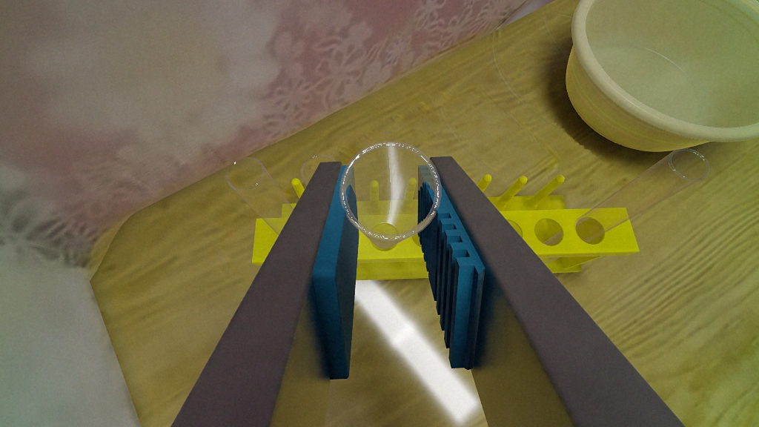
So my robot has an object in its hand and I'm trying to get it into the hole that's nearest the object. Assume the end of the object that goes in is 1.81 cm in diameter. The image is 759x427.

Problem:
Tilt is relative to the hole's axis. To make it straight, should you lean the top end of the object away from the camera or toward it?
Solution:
away

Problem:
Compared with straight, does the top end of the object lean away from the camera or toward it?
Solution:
toward

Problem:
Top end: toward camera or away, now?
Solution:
toward

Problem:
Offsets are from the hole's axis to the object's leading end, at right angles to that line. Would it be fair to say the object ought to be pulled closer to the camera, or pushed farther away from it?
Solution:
pushed
